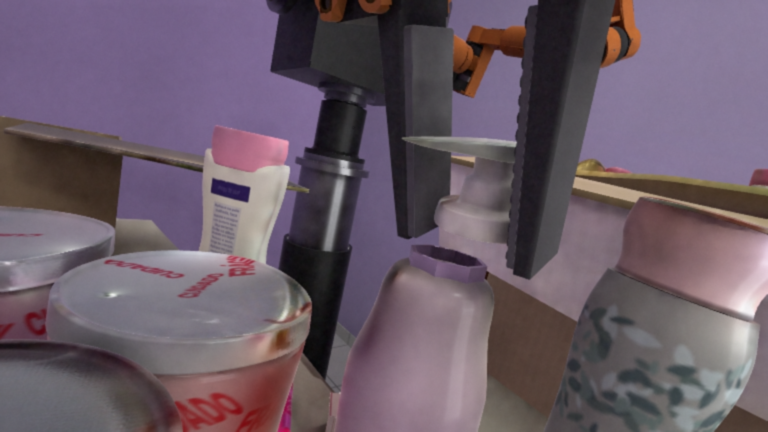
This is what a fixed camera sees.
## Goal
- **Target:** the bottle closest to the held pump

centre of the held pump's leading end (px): (480, 227)
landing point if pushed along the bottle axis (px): (472, 261)
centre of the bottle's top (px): (448, 254)
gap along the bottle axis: 11.6 mm

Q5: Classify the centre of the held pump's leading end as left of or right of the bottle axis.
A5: right

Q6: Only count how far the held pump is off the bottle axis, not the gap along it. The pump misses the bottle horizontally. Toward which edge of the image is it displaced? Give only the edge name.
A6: right
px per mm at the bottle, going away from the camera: 0.6
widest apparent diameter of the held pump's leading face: 99 px
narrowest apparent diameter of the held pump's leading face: 28 px

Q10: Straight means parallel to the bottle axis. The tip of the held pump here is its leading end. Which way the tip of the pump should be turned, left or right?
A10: It should be turned to the left.

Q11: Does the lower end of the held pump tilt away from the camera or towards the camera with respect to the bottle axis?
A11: away
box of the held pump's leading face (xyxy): [433, 213, 530, 246]
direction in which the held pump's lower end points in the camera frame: [-0.09, 0.95, 0.29]
